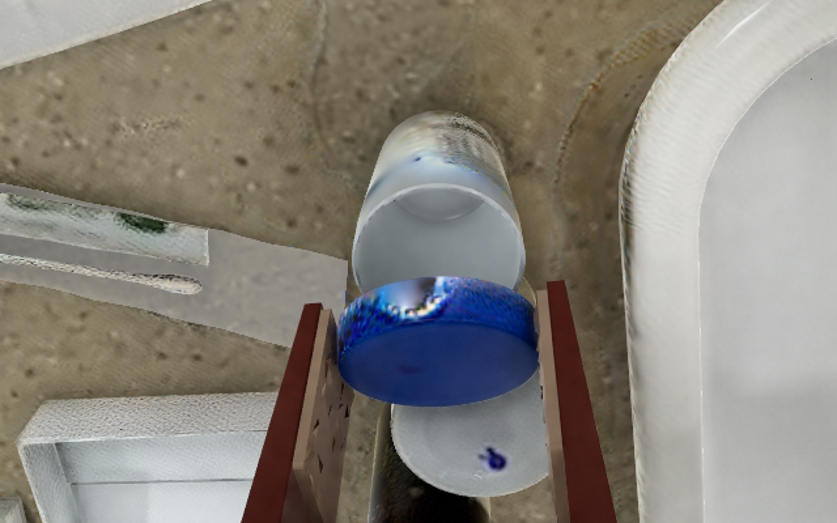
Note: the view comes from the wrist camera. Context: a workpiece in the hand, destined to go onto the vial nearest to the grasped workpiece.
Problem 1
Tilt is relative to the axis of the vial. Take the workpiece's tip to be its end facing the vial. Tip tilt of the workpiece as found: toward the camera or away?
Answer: As found, the tip is tilted 29° toward the camera.
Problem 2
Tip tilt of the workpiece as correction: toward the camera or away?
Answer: As correction, the tip should be tilted 29° away from the camera.
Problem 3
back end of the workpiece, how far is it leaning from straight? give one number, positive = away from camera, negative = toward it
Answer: +29°
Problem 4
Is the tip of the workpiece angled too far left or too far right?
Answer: Too far left
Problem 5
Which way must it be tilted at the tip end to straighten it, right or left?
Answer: right
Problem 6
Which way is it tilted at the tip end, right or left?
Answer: left
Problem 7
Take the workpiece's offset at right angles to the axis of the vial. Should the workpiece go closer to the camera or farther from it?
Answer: Closer
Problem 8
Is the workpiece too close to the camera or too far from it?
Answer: Too far
